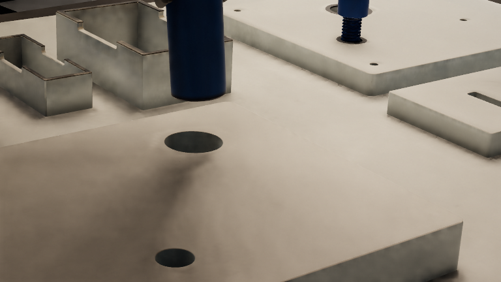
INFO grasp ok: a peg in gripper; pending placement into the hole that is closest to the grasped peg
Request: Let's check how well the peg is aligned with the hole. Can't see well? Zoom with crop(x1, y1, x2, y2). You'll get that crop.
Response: crop(70, 0, 330, 260)
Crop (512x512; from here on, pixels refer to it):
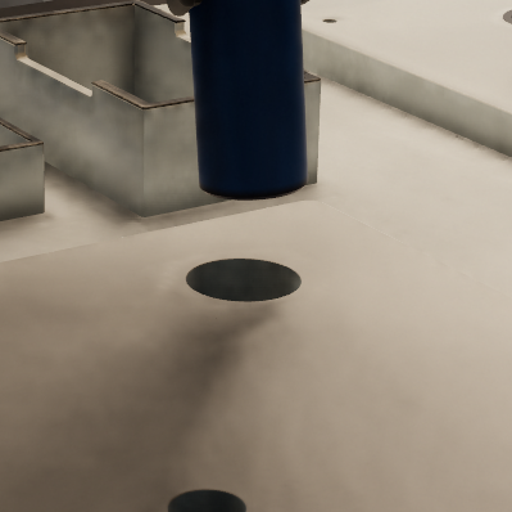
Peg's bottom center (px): [253, 185]
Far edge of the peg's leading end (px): [254, 171]
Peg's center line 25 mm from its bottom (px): [245, 15]
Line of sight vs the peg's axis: 74 degrees
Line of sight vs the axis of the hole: 68 degrees
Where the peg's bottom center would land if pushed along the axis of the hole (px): [251, 291]
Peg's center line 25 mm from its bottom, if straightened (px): [258, 17]
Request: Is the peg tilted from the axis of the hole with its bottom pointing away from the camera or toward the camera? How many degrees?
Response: Toward, 3 degrees
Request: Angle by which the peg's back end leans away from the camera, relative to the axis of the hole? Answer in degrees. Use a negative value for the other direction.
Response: 3
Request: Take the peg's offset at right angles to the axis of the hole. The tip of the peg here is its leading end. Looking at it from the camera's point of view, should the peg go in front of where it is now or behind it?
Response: behind
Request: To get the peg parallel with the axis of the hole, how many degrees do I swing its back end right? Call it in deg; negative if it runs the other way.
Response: 4
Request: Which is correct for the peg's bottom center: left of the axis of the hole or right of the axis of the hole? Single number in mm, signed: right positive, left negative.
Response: 1.1
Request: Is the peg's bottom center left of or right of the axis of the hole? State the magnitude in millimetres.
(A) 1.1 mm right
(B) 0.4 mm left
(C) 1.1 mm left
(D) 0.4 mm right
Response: A
